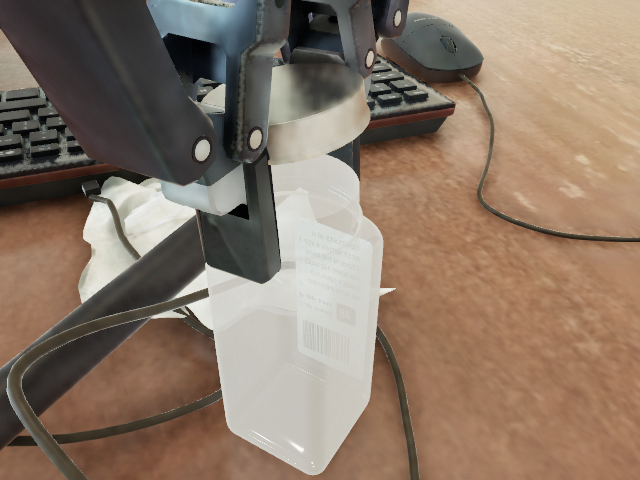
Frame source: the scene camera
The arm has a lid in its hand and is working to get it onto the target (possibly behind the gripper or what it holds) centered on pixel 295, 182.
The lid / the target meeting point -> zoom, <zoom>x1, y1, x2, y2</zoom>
<zoom>190, 20, 420, 250</zoom>
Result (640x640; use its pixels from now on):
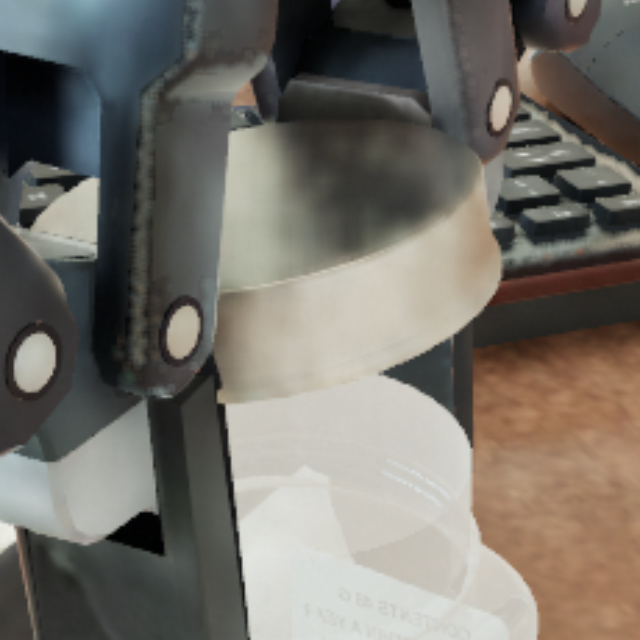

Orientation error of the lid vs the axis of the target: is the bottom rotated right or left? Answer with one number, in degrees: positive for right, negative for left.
10

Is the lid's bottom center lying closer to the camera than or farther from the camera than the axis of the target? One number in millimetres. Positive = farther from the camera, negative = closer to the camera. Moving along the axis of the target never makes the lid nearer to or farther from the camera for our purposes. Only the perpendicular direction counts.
3.9

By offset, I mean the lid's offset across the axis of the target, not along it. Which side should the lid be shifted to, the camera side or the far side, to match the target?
The camera side, 3.9 mm.

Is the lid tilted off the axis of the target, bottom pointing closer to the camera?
yes

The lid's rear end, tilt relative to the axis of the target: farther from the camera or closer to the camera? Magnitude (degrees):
farther, 5°

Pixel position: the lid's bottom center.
(271, 300)

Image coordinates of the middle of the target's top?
(294, 451)

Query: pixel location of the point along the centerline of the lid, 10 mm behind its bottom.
(252, 202)

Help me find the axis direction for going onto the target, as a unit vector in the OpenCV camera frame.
[-0.02, 0.79, 0.61]

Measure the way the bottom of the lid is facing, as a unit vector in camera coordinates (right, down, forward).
[0.16, 0.83, 0.54]

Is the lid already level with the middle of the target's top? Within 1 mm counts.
no

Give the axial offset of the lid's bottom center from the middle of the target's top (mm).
14.8 mm

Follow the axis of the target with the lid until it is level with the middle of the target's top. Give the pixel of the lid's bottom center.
(273, 431)
